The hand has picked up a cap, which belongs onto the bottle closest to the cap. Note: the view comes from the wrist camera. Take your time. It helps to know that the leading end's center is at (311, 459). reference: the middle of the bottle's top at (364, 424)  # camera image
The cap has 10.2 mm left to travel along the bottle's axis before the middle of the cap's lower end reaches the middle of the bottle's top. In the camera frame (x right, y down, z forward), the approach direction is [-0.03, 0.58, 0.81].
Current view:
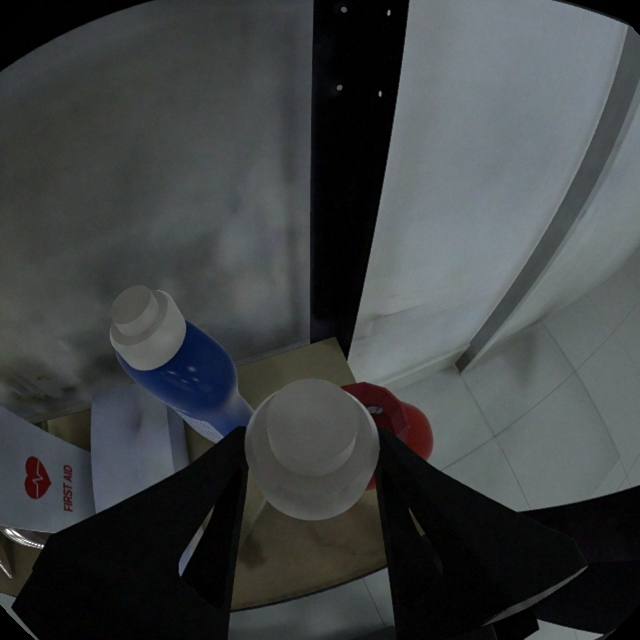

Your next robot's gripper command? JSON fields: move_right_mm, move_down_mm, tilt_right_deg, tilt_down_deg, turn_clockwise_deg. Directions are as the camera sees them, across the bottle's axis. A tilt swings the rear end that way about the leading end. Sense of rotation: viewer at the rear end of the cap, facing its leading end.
{"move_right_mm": 22.2, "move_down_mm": -16.6, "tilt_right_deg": 0, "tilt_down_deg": 13, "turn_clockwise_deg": 0}
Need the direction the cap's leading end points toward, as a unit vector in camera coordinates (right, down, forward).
[-0.02, 0.75, 0.67]
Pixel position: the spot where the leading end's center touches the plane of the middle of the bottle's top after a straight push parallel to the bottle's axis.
(311, 463)
